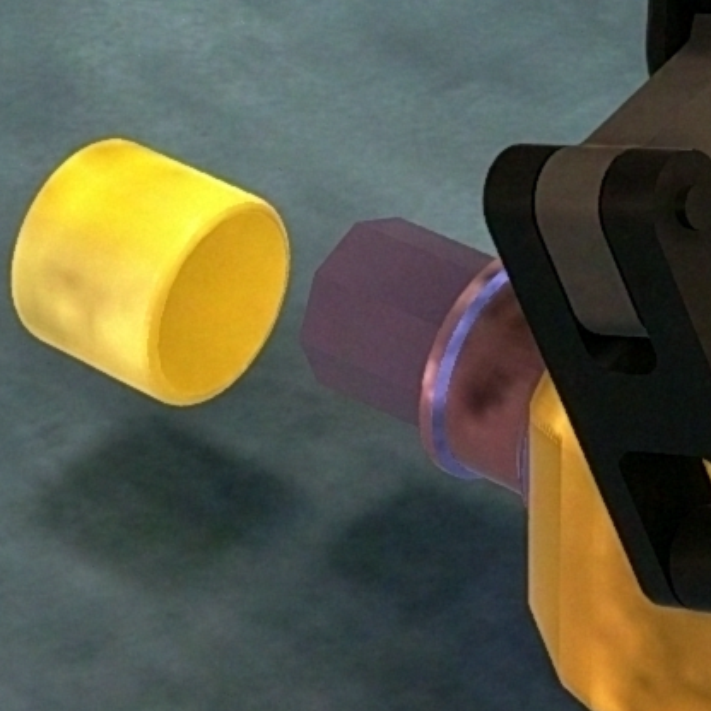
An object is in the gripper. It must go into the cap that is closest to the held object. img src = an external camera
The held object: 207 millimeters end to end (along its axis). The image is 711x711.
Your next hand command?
Move the object 8.2 mm toward the bottom of the picture and 11.6 mm toward the viewer. Then guide it straight in.
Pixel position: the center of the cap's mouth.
(222, 304)
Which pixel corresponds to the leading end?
(357, 299)
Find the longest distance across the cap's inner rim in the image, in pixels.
196
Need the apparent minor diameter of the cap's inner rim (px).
106
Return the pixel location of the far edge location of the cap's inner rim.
(270, 326)
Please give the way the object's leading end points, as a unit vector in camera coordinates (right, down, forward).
[-0.80, -0.35, 0.49]
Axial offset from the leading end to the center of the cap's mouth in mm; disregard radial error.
11.3 mm
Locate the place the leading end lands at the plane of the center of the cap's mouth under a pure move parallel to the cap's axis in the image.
(291, 268)
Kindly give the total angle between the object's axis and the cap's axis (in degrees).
1.1
